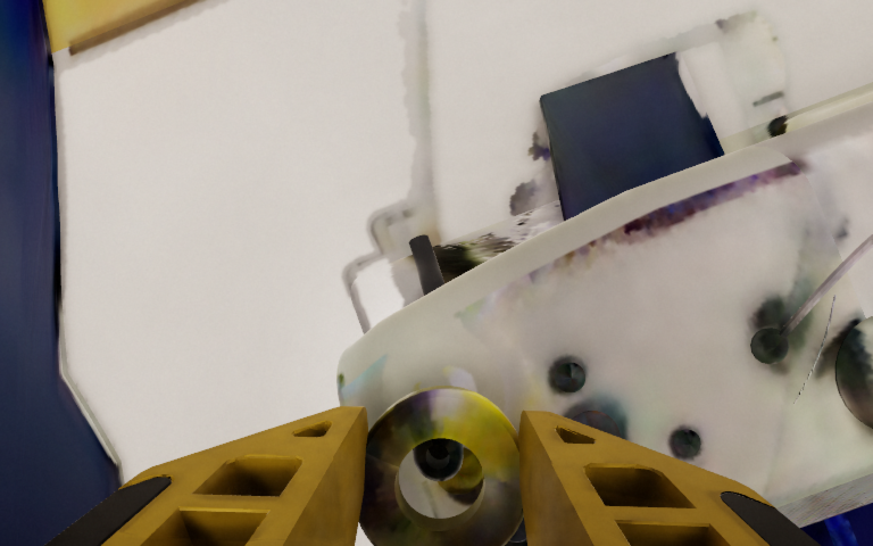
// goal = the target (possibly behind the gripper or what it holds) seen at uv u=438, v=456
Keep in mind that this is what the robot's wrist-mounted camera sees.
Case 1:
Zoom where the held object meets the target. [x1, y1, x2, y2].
[330, 256, 620, 546]
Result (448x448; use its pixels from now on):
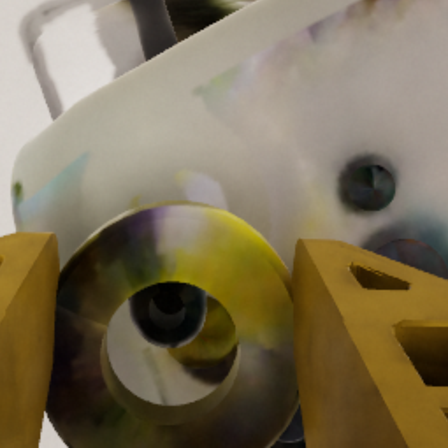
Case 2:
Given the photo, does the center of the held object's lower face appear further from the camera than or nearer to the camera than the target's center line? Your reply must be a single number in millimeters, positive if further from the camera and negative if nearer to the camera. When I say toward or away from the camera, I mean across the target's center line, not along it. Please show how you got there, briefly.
Leading end at (169, 335), target at (168, 310)
Gap along the axis ≈ 4.8 mm
Pushed straight on, it lands at (170, 321)
Its miss has a component of 11.1 px further from the camera
Scale that way ≈ 7.1 px/mm
Offset = 11.1 / 7.1 = 1.6 mm
So: 1.6
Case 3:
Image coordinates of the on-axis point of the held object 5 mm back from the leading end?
(168, 350)
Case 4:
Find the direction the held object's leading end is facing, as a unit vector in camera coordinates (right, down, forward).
[0.03, 0.04, 1.00]
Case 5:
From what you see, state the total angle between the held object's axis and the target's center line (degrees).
1
